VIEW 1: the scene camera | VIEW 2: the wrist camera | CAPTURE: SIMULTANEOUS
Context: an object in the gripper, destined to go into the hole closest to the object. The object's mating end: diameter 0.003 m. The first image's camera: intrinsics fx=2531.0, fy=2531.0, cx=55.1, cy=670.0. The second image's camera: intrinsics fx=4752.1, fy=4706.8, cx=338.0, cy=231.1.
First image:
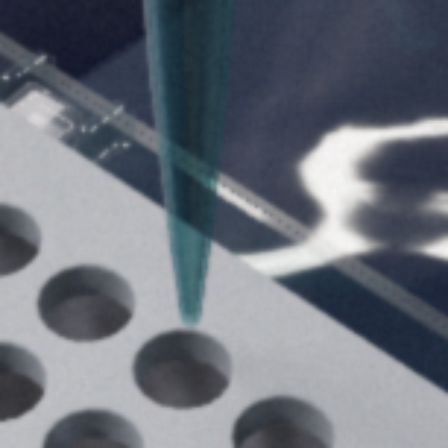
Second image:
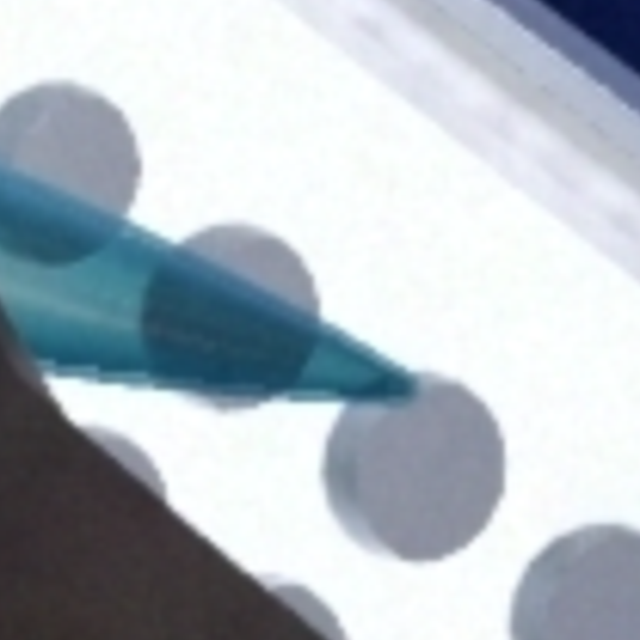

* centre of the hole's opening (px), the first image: (183, 368)
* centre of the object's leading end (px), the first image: (190, 319)
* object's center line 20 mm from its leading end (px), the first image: (189, 144)
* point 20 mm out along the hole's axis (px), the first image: (181, 196)
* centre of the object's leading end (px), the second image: (403, 387)
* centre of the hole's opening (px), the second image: (414, 468)
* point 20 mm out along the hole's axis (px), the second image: (218, 418)
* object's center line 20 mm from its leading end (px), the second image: (207, 330)
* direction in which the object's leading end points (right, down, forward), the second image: [0.37, 0.13, 0.92]
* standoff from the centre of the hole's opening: 2 mm
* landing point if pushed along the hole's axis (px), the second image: (424, 393)
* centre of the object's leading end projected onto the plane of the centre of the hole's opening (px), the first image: (190, 338)
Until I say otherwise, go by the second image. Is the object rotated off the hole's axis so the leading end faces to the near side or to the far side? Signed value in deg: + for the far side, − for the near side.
0
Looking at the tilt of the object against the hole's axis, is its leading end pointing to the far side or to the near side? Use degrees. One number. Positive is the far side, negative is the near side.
0
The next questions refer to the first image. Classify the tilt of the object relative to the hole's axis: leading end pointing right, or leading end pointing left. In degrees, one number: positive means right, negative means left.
0
